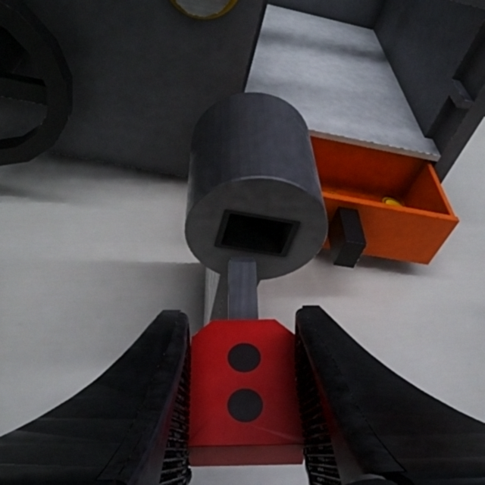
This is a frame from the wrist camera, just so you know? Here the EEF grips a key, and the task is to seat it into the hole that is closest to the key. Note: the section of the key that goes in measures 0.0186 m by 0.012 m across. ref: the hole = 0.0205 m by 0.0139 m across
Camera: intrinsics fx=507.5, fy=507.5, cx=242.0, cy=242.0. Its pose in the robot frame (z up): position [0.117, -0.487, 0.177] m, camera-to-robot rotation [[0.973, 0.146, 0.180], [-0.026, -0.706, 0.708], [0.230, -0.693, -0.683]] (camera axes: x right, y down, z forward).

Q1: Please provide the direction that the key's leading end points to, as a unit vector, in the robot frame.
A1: [0.00, 1.00, 0.04]
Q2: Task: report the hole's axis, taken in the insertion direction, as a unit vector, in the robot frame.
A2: [0.00, 1.00, 0.00]
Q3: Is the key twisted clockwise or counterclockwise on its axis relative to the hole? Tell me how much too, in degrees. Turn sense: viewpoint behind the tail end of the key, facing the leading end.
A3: counterclockwise, 14.3°
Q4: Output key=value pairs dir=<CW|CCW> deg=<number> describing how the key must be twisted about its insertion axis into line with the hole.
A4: dir=CW deg=14.3
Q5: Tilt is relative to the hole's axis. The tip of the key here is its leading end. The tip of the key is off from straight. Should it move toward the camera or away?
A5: away
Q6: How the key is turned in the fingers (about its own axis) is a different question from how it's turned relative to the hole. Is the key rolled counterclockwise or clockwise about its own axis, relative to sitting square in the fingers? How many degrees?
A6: clockwise, 0.2°
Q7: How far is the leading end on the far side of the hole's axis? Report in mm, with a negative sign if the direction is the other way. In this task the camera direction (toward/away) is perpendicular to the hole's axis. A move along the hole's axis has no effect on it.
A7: -2.9
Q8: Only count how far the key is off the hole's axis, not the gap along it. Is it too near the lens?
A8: Yes
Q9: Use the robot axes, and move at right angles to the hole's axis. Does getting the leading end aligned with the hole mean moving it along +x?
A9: yes
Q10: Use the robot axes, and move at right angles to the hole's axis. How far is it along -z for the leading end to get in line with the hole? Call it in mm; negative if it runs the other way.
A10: 1.5
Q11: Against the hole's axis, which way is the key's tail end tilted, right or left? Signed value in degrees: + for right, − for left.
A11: -0.7
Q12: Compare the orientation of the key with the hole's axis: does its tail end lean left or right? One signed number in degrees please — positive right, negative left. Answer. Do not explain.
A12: -0.7
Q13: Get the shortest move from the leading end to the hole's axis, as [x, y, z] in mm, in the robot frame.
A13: [5.4, 0.0, -1.5]
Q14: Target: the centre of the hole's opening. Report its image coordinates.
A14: [256, 234]
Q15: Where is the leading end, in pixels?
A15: [242, 257]
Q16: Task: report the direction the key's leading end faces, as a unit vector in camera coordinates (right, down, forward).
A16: [-0.02, -0.73, 0.68]
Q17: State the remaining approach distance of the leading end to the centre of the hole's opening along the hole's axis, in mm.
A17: 12.7 mm
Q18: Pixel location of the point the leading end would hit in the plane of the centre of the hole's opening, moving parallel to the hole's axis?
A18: [241, 228]
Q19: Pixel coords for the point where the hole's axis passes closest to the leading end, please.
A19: [258, 263]
